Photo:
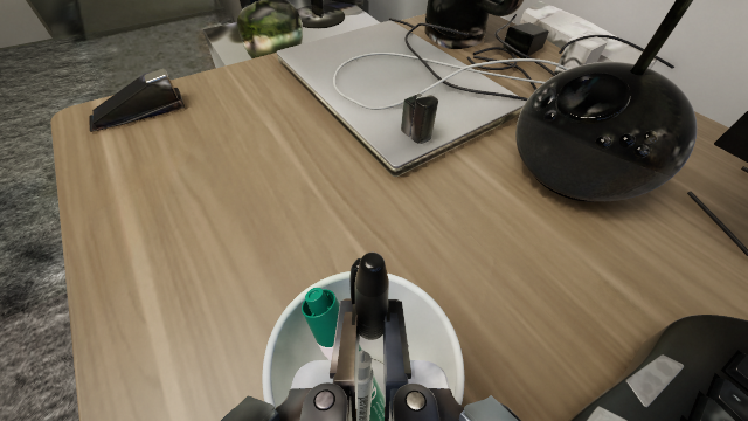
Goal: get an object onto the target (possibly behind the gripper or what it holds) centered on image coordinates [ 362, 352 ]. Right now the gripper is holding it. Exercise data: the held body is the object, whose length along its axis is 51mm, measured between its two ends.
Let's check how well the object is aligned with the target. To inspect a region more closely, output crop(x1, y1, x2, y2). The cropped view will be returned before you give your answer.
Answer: crop(310, 250, 430, 370)
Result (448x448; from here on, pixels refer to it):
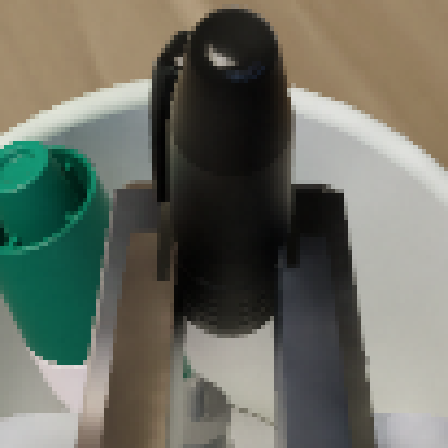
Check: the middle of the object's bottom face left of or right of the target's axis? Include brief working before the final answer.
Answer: Bottom at (229, 280), target at (196, 382)
Gap along the axis ≈ 25.9 mm
Pushed straight on, it lands at (225, 356)
Its miss has a component of 28.4 px right
Scale that way ≈ 8.05 px/mm
Offset = 28.4 / 8.05 = 3.5 mm
Answer: right
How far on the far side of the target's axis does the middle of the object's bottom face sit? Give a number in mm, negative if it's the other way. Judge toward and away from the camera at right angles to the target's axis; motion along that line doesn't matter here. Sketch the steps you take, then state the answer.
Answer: Bottom at (229, 280), target at (196, 382)
Gap along the axis ≈ 25.9 mm
Pushed straight on, it lands at (225, 356)
Its miss has a component of 26.8 px away from the camera
Scale that way ≈ 8.42 px/mm
Offset = 26.8 / 8.42 = 3.2 mm
Answer: 3.2
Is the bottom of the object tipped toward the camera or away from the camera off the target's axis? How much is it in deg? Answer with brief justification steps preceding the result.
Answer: If it were straight, the object would be seen about 20° from end-on
It's seen about 21° from end-on
Its upper end leans 21 - 20 = 1° away from the camera, so its bottom points toward the camera
Answer: toward, 1 deg
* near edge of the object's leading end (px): (228, 338)
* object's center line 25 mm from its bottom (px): (230, 179)
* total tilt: 1 deg
